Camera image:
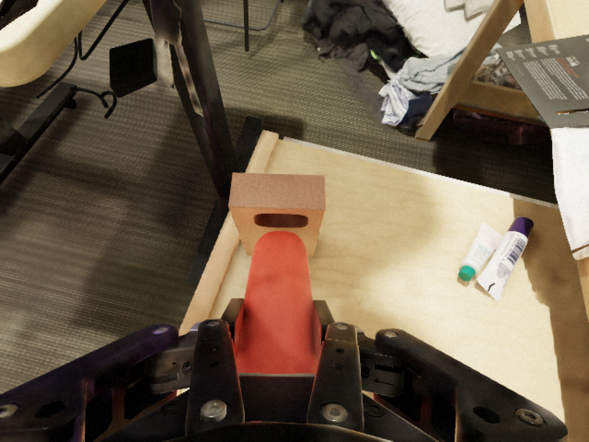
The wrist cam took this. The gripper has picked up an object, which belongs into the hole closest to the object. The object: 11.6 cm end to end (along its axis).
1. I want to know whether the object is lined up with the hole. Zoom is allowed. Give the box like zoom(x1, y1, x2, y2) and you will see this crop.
zoom(130, 172, 400, 442)
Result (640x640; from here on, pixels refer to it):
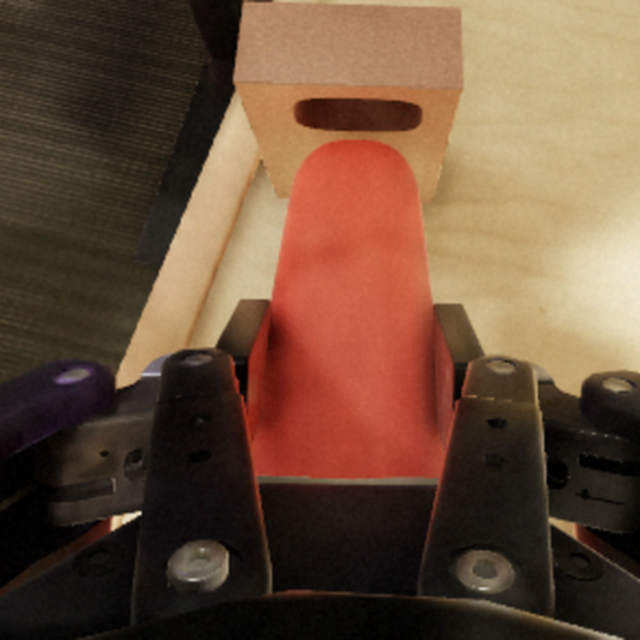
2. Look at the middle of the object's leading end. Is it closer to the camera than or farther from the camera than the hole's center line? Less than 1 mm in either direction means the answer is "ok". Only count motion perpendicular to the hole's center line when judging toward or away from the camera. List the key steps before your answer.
Leading end at [356, 150], hole at [358, 115]
Gap along the axis ≈ 6.4 mm
Pushed straight in, it lands at [357, 129]
Its miss has a component of 14.1 px farther from the camera
Scale that way ≈ 1.48 px/mm
Offset = 14.1 / 1.48 = 9.5 mm
Final answer: Farther
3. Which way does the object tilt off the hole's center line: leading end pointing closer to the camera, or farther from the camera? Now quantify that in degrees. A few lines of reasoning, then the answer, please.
If it were straight, the object would be seen about 68° from end-on
It's seen about 55° from end-on
Its back end leans 68 - 55 = 13° closer to the camera, so its leading end points farther from the camera
Final answer: 13° farther
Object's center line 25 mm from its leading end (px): [354, 229]
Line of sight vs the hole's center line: 65°
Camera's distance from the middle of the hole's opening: 18.9 cm
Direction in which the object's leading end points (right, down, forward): [0.00, -0.79, 0.61]
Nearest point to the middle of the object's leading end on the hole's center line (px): [357, 137]
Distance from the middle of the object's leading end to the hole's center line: 9.5 mm
